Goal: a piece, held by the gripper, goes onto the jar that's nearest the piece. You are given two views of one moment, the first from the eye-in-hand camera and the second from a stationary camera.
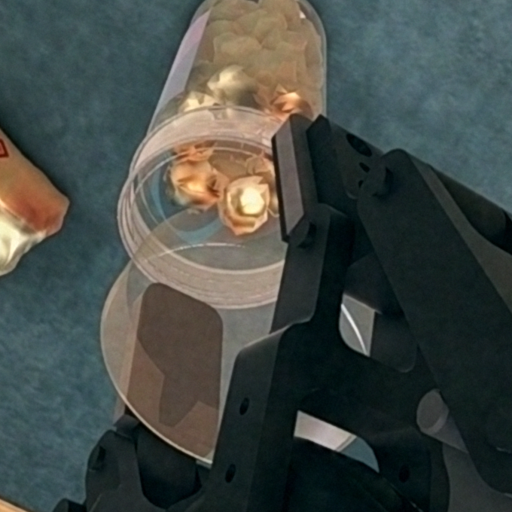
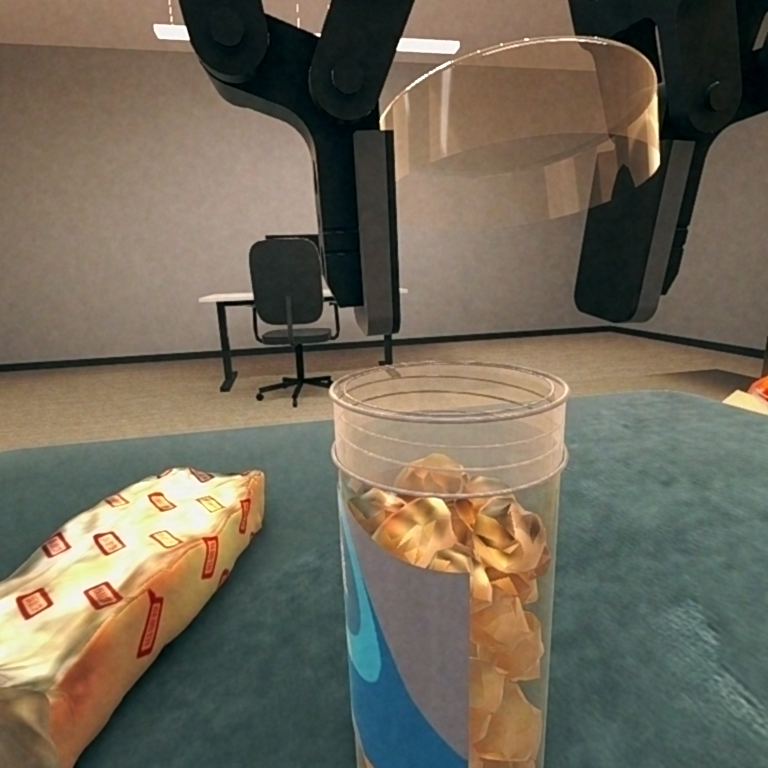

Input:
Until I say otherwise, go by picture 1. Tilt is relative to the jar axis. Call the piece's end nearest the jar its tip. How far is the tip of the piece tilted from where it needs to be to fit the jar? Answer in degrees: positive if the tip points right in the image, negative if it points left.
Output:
+9°
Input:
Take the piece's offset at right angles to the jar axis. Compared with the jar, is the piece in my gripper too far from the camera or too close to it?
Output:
It's too close to the camera.
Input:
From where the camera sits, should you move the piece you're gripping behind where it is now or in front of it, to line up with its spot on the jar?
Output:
Behind
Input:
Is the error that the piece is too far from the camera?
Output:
No
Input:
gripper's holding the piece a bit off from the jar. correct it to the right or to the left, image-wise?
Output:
to the left
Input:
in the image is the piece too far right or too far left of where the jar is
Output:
too far right
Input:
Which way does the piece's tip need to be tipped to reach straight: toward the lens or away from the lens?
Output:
Toward the lens, by 5°.
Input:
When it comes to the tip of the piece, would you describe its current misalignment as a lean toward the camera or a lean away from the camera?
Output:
Away
